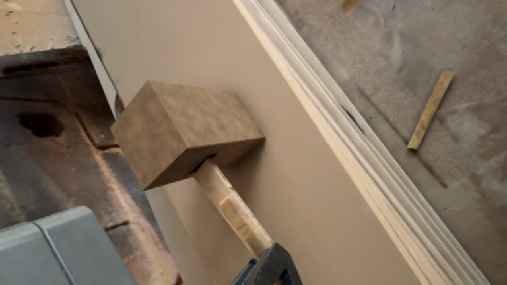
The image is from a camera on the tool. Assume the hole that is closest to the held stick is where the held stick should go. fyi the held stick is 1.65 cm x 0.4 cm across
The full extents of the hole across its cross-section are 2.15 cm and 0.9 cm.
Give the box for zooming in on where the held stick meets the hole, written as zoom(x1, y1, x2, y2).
zoom(150, 120, 280, 250)
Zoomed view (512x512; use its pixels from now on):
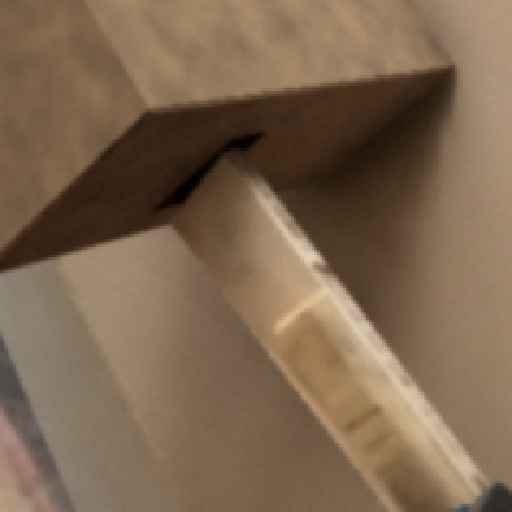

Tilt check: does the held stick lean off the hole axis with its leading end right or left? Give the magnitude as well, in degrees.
7° left

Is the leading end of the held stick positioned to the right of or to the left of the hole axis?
Left

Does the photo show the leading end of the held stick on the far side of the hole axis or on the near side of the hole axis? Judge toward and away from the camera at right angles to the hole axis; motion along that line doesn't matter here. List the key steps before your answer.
Leading end at [201, 179], hole at [208, 172]
Gap along the axis ≈ 2.0 mm
Pushed straight in, it lands at [194, 168]
Its miss has a component of 10.0 px to the near side
Scale that way ≈ 1.64 px/mm
Offset = 10.0 / 1.64 = 6.1 mm
Answer: Near side
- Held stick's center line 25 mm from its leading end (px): [302, 311]
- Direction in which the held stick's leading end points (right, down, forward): [-0.63, -0.76, 0.15]
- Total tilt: 7°
